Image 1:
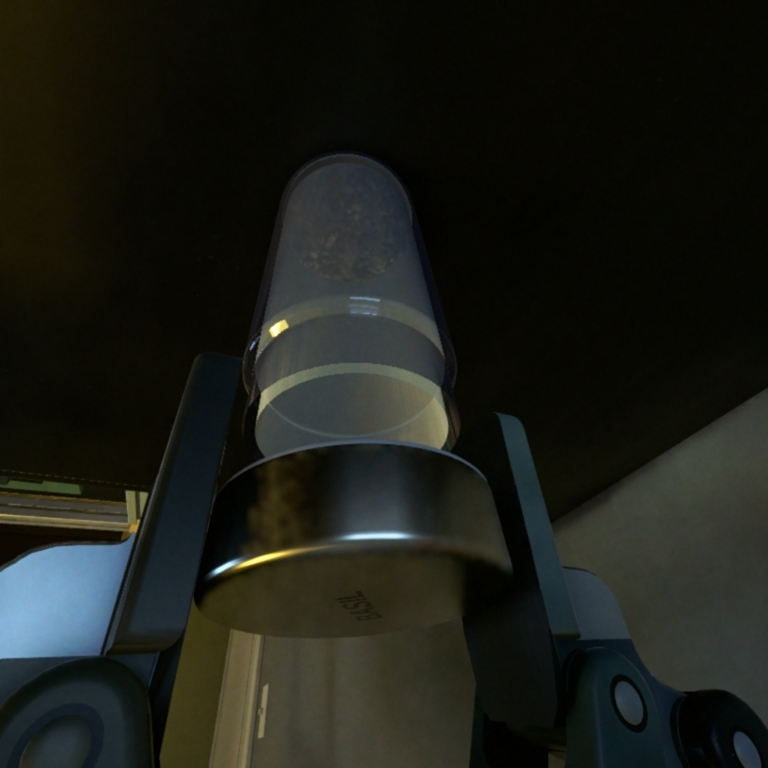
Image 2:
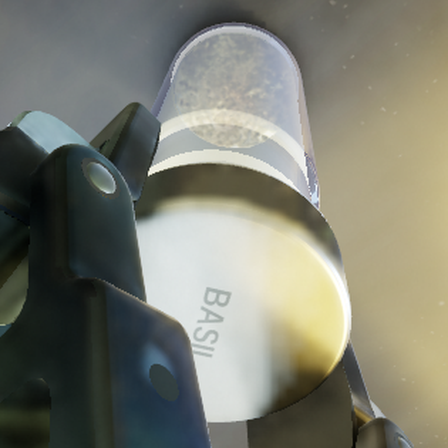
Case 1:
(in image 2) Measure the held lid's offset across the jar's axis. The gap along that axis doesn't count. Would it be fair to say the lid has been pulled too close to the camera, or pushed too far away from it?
pulled
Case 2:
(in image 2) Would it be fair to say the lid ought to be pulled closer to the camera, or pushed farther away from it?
pushed
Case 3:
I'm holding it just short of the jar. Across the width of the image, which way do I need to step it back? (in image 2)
To the left.
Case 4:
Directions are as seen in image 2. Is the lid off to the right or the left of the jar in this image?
The right
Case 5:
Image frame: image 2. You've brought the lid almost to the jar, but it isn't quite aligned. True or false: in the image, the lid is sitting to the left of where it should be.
False
